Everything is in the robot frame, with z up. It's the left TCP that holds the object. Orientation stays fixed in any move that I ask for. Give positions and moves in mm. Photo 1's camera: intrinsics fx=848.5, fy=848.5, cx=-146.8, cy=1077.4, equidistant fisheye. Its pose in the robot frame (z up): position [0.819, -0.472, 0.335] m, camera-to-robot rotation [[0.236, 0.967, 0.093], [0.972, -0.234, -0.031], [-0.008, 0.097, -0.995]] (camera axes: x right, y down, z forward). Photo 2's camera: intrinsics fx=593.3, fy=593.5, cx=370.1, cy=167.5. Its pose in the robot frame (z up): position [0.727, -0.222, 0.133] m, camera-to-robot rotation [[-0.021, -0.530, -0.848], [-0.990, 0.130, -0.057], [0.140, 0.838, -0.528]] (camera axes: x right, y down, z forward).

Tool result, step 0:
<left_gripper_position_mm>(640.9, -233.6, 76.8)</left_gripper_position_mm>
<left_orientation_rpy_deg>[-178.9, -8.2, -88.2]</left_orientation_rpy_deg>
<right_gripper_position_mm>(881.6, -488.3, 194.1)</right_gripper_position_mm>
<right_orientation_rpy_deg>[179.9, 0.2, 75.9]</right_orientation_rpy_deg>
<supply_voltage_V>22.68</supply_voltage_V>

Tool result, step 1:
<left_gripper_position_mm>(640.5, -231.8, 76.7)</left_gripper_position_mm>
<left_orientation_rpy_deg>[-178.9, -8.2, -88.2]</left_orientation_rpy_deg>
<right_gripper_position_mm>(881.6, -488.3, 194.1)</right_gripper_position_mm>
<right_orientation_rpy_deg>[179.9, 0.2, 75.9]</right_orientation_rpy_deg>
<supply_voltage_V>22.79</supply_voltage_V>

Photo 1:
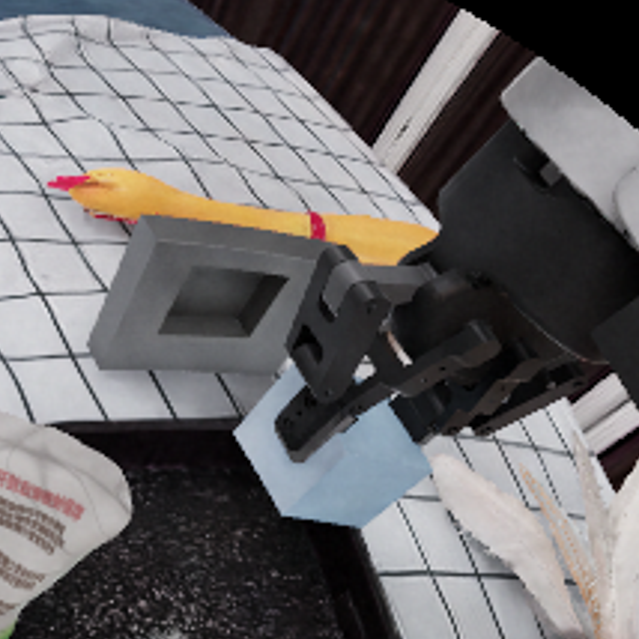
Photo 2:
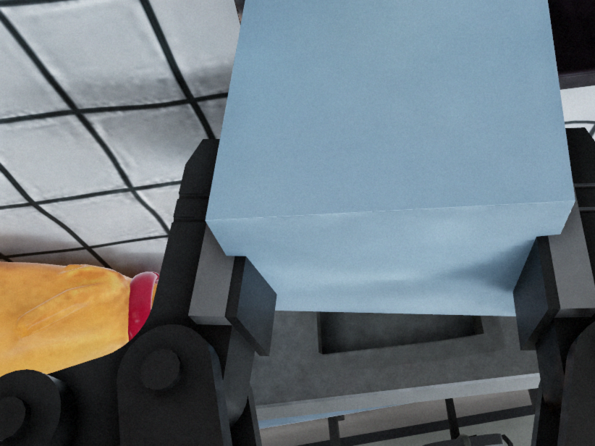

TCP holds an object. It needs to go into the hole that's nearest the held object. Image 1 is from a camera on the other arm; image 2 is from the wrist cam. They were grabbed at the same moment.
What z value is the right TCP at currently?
194.1
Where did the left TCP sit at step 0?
(640.9, -233.6, 76.8)
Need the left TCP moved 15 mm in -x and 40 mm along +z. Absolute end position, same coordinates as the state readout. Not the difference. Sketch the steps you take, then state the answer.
Now at (640.5, -231.8, 76.7)
Move by (-15.0, 0.0, 40.0)
x: 640.5 - 15.0 = 625.5
y: -231.8 + 0.0 = -231.8
z: 76.7 + 40.0 = 116.7
So: (625.5, -231.8, 116.7)
